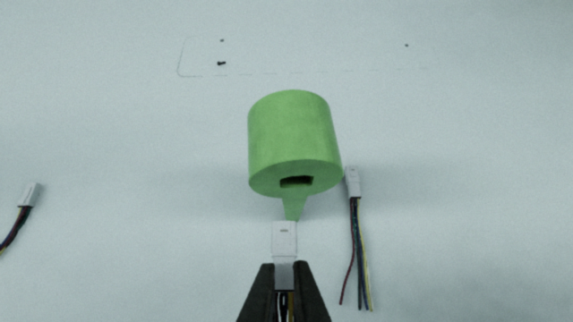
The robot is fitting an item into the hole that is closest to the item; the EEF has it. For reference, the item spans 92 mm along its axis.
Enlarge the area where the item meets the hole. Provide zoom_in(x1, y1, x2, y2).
zoom_in(170, 130, 360, 320)
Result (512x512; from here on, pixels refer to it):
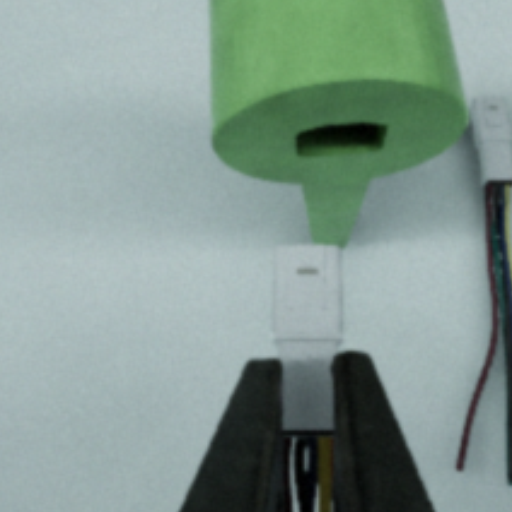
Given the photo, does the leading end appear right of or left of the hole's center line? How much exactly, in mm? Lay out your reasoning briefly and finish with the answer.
Leading end at (308, 250), hole at (340, 140)
Gap along the axis ≈ 20.1 mm
Pushed straight in, it lands at (298, 137)
Its miss has a component of 42.0 px left
Scale that way ≈ 5.61 px/mm
Offset = 42.0 / 5.61 = 7.5 mm
So: 7.5 mm left
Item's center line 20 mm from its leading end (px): (302, 383)
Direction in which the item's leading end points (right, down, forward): [0.04, -0.88, 0.48]
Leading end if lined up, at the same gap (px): (353, 250)
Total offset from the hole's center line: 8.2 mm
